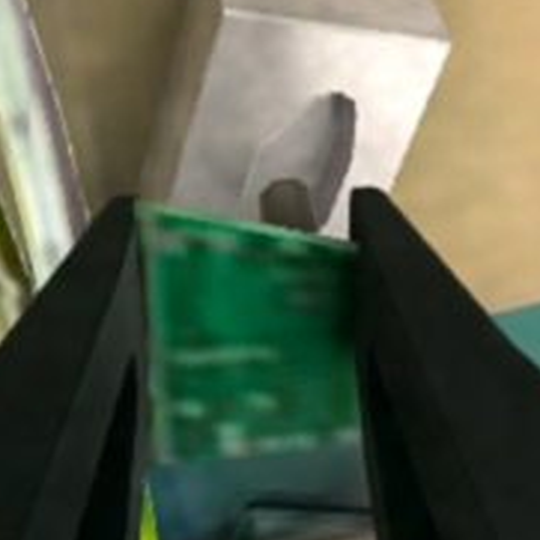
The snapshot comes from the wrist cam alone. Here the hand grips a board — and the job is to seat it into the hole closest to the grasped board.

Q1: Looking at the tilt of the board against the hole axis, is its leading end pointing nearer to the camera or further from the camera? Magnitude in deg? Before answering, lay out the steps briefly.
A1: If it were straight, the board would be seen about 49° from end-on
It's seen about 48° from end-on
Its rear end leans 49 - 48 = 1° nearer to the camera, so its leading end points further from the camera
Answer: 1° further
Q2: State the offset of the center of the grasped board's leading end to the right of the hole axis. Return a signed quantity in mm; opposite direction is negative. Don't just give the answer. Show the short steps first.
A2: Leading end at x=246, y=268, hole at x=292, y=188
Gap along the axis ≈ 13.8 mm
Pushed straight in, it lands at x=235, y=180
Its miss has a component of 54.8 px to the left
Scale that way ≈ 8.18 px/mm
Offset = 54.8 / 8.18 = 6.7 mm
Answer: -6.7
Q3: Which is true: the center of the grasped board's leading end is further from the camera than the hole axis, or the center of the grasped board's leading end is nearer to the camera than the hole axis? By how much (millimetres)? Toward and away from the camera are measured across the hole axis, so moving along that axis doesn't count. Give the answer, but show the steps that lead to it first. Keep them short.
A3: Leading end at x=246, y=268, hole at x=292, y=188
Gap along the axis ≈ 13.8 mm
Pushed straight in, it lands at x=235, y=180
Its miss has a component of 17.1 px nearer to the camera
Scale that way ≈ 5.97 px/mm
Offset = 17.1 / 5.97 = 2.9 mm
Answer: 2.9 mm nearer
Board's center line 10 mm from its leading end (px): x=255, y=344
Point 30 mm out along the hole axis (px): x=333, y=406
